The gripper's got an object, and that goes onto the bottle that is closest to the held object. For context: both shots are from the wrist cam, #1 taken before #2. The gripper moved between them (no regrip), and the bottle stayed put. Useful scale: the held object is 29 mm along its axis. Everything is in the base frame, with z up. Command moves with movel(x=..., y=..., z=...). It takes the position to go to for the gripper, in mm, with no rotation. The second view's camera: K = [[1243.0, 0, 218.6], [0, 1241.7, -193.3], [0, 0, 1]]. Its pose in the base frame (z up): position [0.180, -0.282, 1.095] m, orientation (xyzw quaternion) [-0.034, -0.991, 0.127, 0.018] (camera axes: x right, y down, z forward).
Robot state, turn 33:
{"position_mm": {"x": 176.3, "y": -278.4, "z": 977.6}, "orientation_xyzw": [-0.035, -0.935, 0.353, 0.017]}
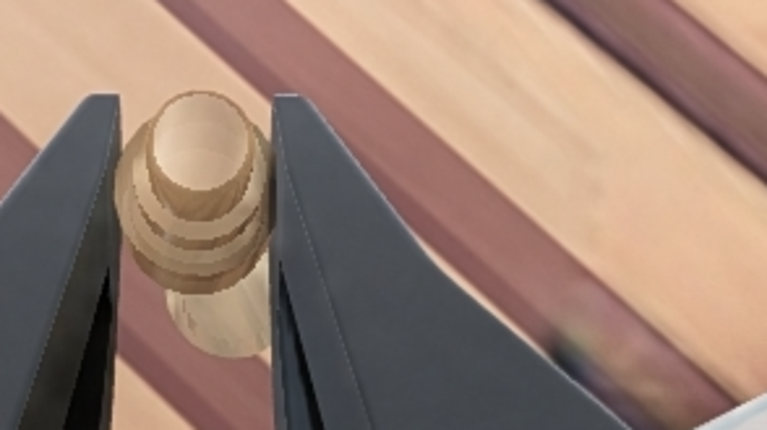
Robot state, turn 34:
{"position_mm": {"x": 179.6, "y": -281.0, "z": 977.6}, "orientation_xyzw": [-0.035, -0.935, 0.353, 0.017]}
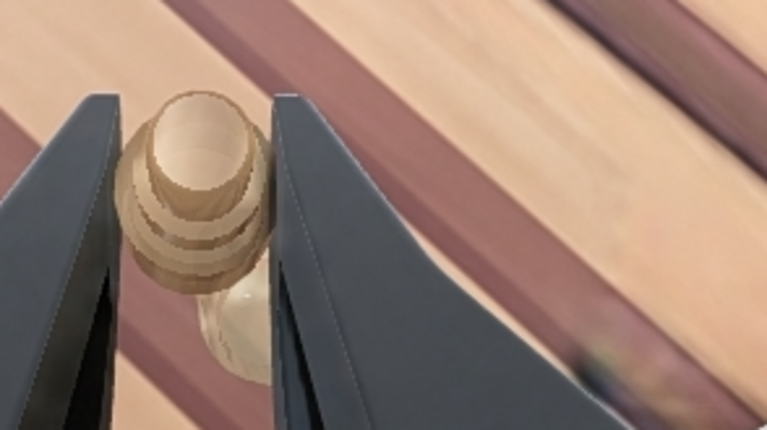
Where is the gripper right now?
{"x": 179.6, "y": -281.0, "z": 977.6}
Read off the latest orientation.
[-0.035, -0.935, 0.353, 0.017]
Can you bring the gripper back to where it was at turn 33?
movel(x=176.3, y=-278.4, z=977.6)
